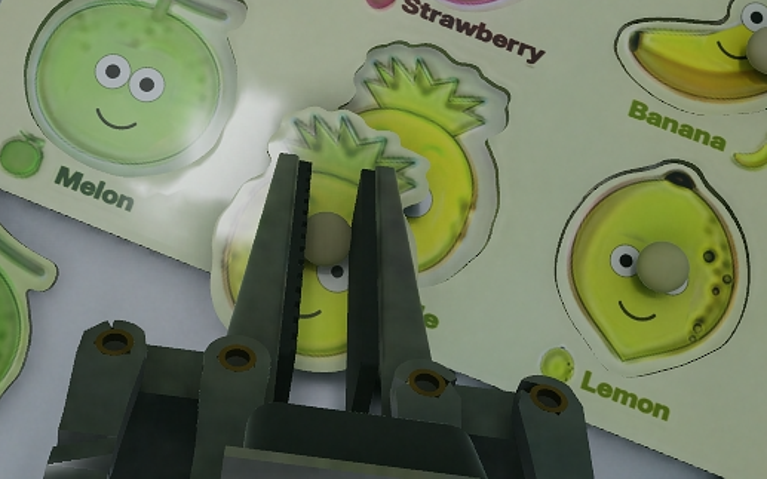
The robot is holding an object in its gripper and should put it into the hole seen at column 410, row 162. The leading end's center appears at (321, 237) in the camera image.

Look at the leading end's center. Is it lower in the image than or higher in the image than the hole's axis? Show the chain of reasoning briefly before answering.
Leading end at (321, 237), hole at (410, 162)
Gap along the axis ≈ 10.9 mm
Pushed straight in, it lands at (318, 241)
Its miss has a component of 79.8 px down in the image
Scale that way ≈ 3.88 px/mm
Offset = 79.8 / 3.88 = 20.6 mm
=> lower
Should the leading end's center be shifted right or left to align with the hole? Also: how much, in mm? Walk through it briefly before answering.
Leading end at (321, 237), hole at (410, 162)
Gap along the axis ≈ 10.9 mm
Pushed straight in, it lands at (318, 241)
Its miss has a component of 93.0 px left
Scale that way ≈ 3.9 px/mm
Offset = 93.0 / 3.9 = 23.8 mm
=> 23.8 mm right
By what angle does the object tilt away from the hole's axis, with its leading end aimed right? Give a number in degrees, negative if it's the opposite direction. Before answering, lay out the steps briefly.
Leading end at (321, 237)
10 mm back along its center line: (324, 233)
If it were straight, that would be at (324, 233)
The difference has a component of 0.0 px right
At about 4.31 px/mm, that's 0.0 / 4.31 = 0.0 mm
Its upper end leans asin(0.0 / 10) = 0° that way
=> 0
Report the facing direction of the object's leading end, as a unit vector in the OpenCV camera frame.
[-0.04, 0.16, 0.99]
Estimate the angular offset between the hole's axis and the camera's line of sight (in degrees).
14
